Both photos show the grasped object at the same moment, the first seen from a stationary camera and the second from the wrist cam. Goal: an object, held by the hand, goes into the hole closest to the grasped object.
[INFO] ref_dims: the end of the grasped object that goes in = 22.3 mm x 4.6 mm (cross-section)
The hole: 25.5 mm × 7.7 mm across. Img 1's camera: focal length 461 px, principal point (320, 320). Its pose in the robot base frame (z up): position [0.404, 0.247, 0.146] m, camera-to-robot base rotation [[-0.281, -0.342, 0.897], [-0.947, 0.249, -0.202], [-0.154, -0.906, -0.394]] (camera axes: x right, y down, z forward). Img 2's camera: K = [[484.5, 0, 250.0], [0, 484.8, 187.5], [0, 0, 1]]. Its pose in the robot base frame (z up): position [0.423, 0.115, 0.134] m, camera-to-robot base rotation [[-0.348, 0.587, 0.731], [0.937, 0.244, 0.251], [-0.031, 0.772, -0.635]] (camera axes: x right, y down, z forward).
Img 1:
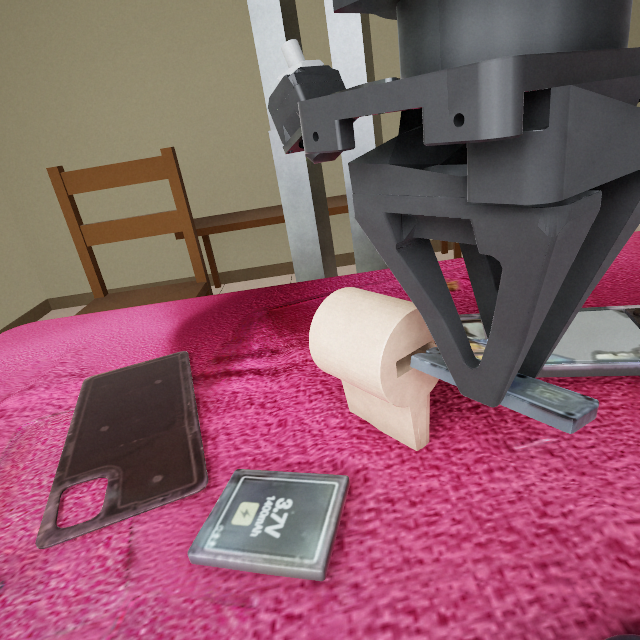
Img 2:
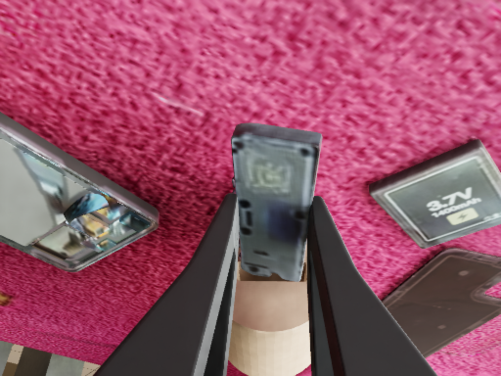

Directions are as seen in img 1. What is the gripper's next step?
Roll the object 13 degrees anticlockwise, as seen from its rear end. Shift the object 2.2 mm toward the bottom of the picture and 2.1 mm further from the camera. Then push it straight in.
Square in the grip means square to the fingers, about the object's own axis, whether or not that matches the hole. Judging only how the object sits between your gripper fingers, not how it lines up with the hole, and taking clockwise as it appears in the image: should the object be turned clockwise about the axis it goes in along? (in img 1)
No
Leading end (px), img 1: (423, 354)
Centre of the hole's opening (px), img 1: (416, 357)
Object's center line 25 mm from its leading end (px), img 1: (475, 374)
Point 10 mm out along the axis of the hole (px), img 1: (435, 364)
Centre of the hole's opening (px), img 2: (270, 271)
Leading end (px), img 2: (271, 273)
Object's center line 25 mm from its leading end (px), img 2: (272, 231)
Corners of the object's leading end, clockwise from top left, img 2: (247, 262), (298, 272), (296, 284), (243, 273)
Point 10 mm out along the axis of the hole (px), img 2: (270, 256)
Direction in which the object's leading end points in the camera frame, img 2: [0.02, 0.65, 0.76]
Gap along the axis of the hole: 4.1 mm
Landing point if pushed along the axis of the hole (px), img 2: (271, 279)
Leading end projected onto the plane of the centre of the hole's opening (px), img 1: (415, 351)
